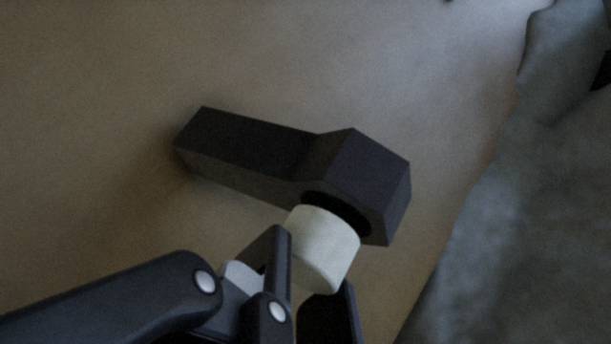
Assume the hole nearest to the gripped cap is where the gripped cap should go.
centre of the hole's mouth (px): (335, 214)
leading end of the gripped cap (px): (325, 228)
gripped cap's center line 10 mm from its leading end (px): (311, 252)
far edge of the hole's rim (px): (328, 227)
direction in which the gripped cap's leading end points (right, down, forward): [0.47, -0.73, 0.49]
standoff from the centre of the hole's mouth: 10 mm
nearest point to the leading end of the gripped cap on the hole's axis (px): (323, 236)
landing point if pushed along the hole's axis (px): (337, 205)

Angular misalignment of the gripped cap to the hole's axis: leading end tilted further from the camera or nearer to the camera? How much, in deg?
further, 4°

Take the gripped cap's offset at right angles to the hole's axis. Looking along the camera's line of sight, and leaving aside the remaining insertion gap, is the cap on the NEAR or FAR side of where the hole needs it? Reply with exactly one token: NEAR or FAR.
NEAR
